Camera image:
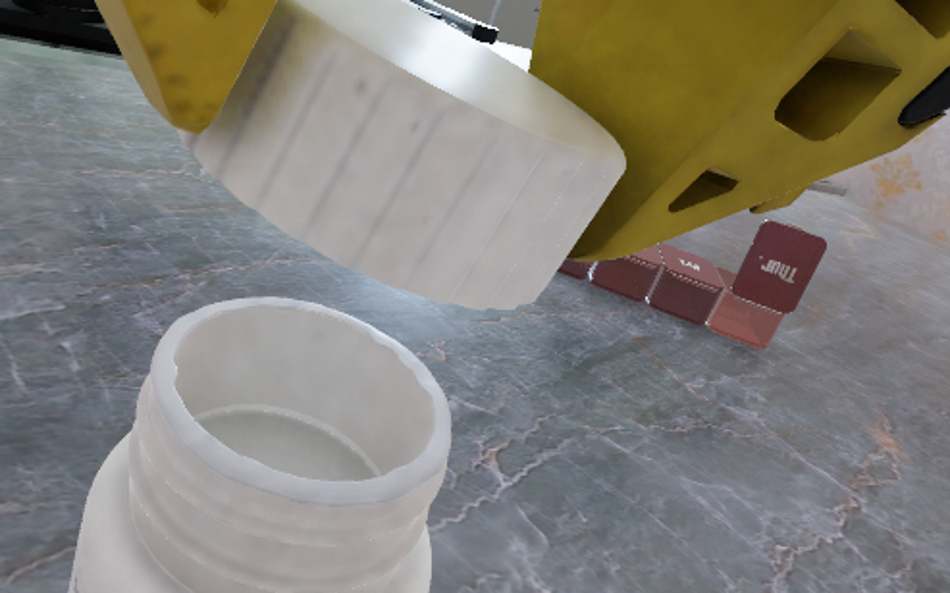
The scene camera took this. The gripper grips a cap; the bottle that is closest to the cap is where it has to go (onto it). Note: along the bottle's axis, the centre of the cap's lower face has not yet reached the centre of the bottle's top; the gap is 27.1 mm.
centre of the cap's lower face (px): (363, 172)
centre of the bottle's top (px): (307, 378)
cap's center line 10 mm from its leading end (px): (410, 87)
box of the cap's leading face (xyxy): [167, 69, 543, 310]
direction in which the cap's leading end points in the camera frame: [-0.45, 0.83, 0.34]
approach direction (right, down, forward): [-0.28, 0.91, 0.32]
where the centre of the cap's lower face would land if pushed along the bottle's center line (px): (296, 388)
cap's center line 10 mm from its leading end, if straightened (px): (392, 79)

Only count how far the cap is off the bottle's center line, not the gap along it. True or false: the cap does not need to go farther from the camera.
False

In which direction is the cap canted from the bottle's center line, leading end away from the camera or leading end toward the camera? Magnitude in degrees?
1.4 degrees away

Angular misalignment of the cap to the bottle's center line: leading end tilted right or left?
left
